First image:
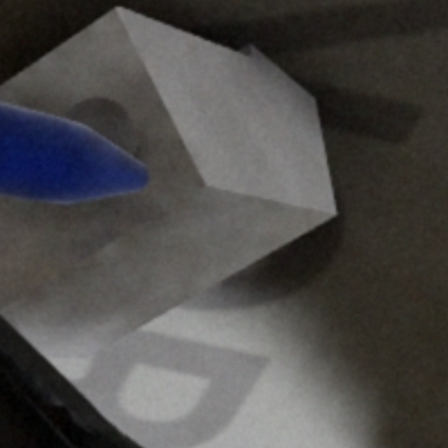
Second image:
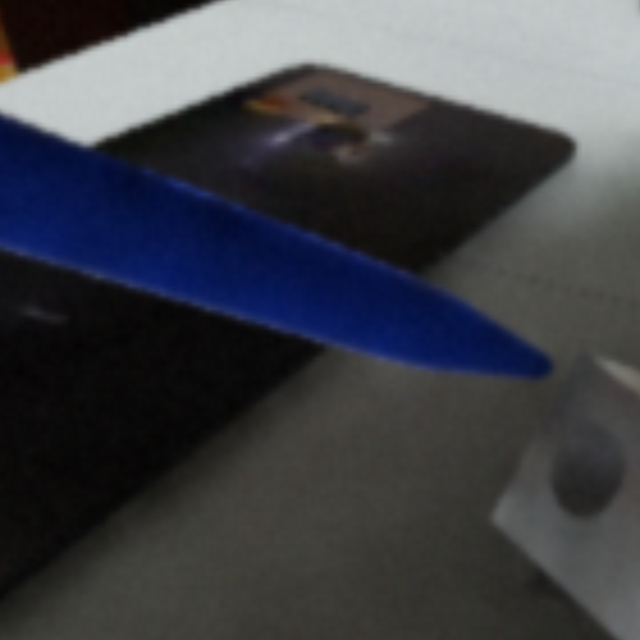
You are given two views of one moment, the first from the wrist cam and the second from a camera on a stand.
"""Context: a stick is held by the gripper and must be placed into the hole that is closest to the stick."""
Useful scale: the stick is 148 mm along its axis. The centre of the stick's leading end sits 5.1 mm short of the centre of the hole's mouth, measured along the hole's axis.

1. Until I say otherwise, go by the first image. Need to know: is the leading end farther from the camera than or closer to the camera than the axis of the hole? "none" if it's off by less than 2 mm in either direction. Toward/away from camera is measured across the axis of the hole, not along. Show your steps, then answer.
The first image: leading end at [142, 177], hole at [93, 145]
The second image: leading end at [549, 368], hole at [586, 470]
Let g be the gap along the axis, d the offset away from the first image's camera, and s the offset downward in the first image
s ≈ 1.7 mm
In the first image it looks -4.3 mm out along the axis: 0.47 g + 0.88 d - 0.01 s = -4.3
In the second image it looks 4.9 mm out along the axis: 0.67 g - 0.34 d - 0.66 s = 4.9
Solving: g = 5.1 mm, d = -7.6 mm
Answer: closer
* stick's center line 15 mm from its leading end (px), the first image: [51, 159]
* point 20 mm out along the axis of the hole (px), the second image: [395, 427]
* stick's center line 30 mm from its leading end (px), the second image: [188, 244]
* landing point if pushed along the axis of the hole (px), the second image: [589, 382]
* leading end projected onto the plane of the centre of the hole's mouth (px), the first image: [169, 183]
